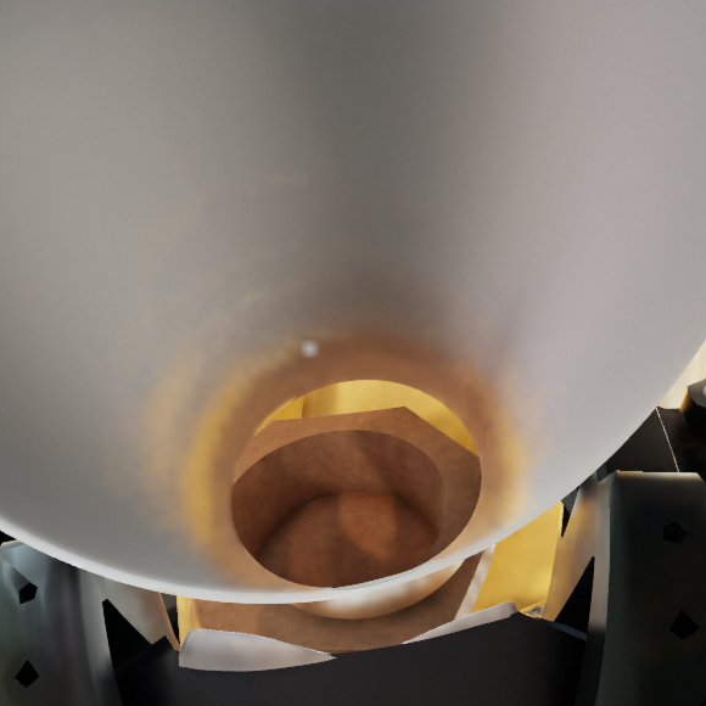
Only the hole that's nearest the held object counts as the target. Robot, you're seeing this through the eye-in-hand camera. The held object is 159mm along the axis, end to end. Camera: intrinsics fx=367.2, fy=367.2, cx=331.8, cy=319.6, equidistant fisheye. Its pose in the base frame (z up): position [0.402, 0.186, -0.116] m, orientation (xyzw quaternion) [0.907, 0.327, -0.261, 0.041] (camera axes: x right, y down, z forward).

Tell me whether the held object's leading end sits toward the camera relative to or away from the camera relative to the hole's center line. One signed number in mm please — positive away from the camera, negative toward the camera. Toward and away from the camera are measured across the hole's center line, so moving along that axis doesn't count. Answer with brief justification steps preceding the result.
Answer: Leading end at [355, 485], hole at [329, 501]
Gap along the axis ≈ 15.6 mm
Pushed straight in, it lands at [362, 518]
Its miss has a component of 24.1 px toward the camera
Scale that way ≈ 2.25 px/mm
Offset = 24.1 / 2.25 = 10.7 mm
=> -10.7
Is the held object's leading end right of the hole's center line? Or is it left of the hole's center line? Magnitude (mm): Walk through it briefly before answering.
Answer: Leading end at [355, 485], hole at [329, 501]
Gap along the axis ≈ 15.6 mm
Pushed straight in, it lands at [362, 518]
Its miss has a component of 27.6 px right
Scale that way ≈ 3.11 px/mm
Offset = 27.6 / 3.11 = 8.9 mm
=> 8.9 mm right
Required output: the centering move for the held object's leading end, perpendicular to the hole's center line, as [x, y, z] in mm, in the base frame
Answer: [-11.7, -6.9, -2.8]
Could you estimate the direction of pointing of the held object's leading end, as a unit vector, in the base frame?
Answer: [0.24, -0.65, -0.72]
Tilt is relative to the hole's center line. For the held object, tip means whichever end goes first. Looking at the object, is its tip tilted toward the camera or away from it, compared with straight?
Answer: away
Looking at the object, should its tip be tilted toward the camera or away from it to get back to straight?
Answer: toward
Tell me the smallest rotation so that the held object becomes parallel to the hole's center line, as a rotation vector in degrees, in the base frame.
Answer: [-13, -16, 10]
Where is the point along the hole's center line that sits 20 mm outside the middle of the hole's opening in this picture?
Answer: [317, 458]
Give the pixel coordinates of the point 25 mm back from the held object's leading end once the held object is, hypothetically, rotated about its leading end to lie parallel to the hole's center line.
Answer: [341, 416]
